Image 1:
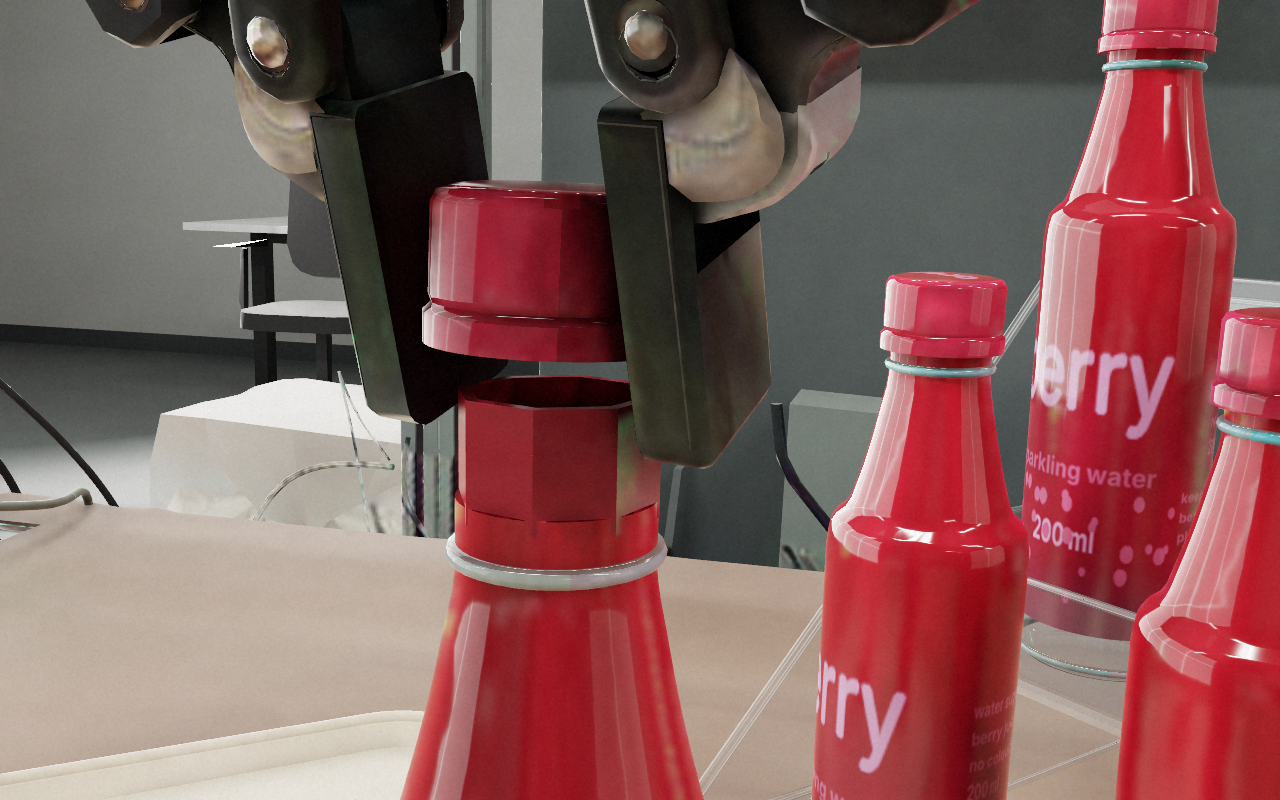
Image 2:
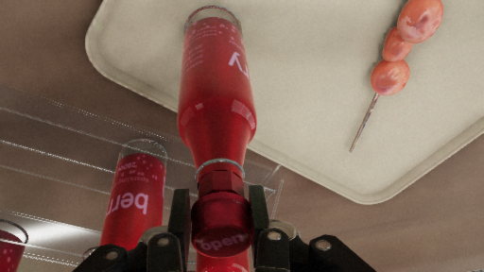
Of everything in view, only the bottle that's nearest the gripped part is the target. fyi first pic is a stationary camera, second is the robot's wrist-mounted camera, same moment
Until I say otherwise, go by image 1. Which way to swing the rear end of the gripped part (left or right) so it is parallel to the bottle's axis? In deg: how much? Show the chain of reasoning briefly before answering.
Leading end at (552, 343)
10 mm back along its center line: (555, 255)
If it were straight, that would be at (553, 255)
The difference has a component of 2.0 px right
At about 8.93 px/mm, that's 2.0 / 8.93 = 0.2 mm
Its rear end leans asin(0.2 / 10) = 1° that way, so its leading end points left
=> left, 1°
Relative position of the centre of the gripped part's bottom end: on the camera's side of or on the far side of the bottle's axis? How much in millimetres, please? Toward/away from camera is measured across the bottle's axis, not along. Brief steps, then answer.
Image 1: leading end at (552, 343), bottle at (559, 391)
Image 2: leading end at (221, 211), bottle at (221, 204)
Let g be the gap along the axis, d the offset away from image 1's camera, and s the offset to the right in image 1
s ≈ -0.9 mm
In image 1 it looks 5.4 mm out along the axis: 0.98 g + 0.18 d = 5.4
In image 2 it looks -0.1 mm across the axis (right is positive): 0.52 d - 0.86 s = -0.1
Solving: g = 5.8 mm, d = -1.7 mm
=> camera's side, 1.7 mm
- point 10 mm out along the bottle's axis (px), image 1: (560, 305)
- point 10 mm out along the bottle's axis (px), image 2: (222, 220)
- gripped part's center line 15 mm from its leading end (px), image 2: (222, 238)
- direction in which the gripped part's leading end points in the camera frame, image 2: [-0.06, -0.67, 0.74]
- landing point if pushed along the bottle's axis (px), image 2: (221, 202)
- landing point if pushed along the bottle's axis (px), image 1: (551, 393)
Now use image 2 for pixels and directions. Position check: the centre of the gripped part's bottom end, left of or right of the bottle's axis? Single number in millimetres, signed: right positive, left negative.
-0.1
